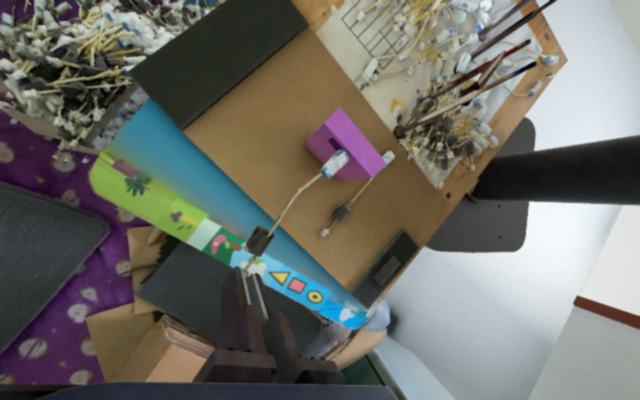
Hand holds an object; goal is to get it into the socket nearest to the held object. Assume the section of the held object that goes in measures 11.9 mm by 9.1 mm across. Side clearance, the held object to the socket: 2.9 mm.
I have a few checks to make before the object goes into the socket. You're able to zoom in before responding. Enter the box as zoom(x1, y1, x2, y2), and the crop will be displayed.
zoom(290, 110, 390, 210)
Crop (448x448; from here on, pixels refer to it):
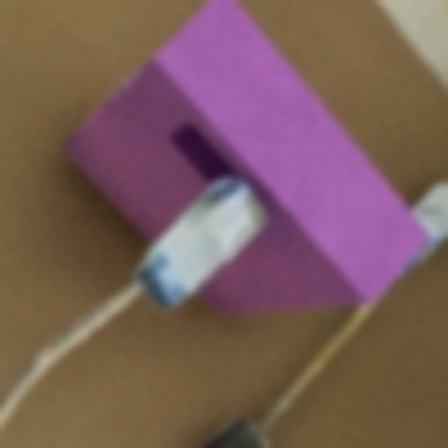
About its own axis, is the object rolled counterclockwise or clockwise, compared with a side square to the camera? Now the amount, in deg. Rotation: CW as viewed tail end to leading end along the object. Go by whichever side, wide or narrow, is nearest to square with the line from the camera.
Hard to tell from this view: somewhere between 40° clockwise and 3° clockwise. A closer look or another angle would help.
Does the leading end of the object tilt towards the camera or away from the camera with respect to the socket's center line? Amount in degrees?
Away, 1°
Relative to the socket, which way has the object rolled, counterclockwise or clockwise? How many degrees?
Unclear from this view: probably between 28° clockwise and 9° counterclockwise. I'd look again from closer, or from another side.
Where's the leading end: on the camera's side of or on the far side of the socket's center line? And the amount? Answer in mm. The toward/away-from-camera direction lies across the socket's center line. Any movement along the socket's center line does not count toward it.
Can't tell exactly from this view: somewhere between 8.0 mm to the camera's side and 3.0 mm to the far side. I'd look again from closer, or from another side.
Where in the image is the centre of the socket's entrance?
(206, 160)
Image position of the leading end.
(244, 197)
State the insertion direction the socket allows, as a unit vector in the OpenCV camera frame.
[0.66, -0.73, 0.15]
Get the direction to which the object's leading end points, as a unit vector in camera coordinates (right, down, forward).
[0.66, -0.74, 0.16]
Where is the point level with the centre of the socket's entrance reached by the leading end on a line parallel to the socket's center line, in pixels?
(250, 190)
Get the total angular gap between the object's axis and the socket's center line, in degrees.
1°
